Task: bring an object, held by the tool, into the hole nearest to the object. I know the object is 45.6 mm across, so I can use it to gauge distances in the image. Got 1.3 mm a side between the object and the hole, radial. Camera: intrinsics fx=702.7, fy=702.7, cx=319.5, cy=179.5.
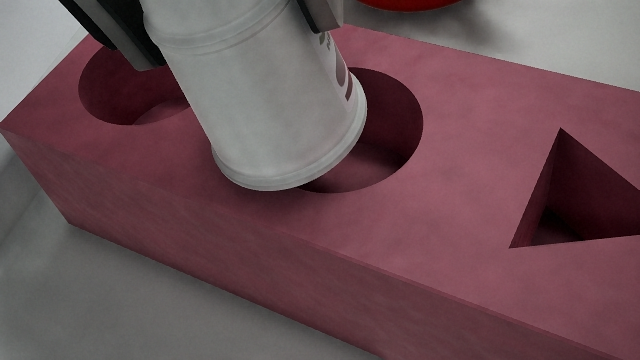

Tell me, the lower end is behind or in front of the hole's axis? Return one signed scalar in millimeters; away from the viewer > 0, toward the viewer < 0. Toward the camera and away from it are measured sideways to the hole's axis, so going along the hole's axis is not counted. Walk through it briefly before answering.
Lower end at [289, 125], hole at [338, 125]
Gap along the axis ≈ 4.8 mm
Pushed straight in, it lands at [292, 136]
Its miss has a component of 0.4 px toward the viewer
Scale that way ≈ 2.57 px/mm
Offset = 0.4 / 2.57 = 0.2 mm
Answer: -0.2

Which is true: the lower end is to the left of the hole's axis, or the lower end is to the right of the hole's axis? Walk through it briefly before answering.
Lower end at [289, 125], hole at [338, 125]
Gap along the axis ≈ 4.8 mm
Pushed straight in, it lands at [292, 136]
Its miss has a component of 47.4 px to the left
Scale that way ≈ 3.5 px/mm
Offset = 47.4 / 3.5 = 13.5 mm
Answer: Left

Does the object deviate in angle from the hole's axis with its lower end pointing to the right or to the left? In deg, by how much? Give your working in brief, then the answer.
Lower end at [289, 125]
30 mm back along its center line: [247, 47]
If it were straight, that would be at [267, 43]
The difference has a component of 21.0 px to the left
At about 4.04 px/mm, that's 21.0 / 4.04 = 5.2 mm
Its rear end leans asin(5.2 / 30) = 10° that way, so its lower end points to the right
Answer: 10 deg right
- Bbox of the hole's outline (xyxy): [255, 67, 422, 193]
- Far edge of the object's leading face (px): [279, 72]
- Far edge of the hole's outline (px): [324, 69]
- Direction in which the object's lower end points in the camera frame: [0.31, 0.58, 0.75]
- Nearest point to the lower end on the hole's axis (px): [336, 114]
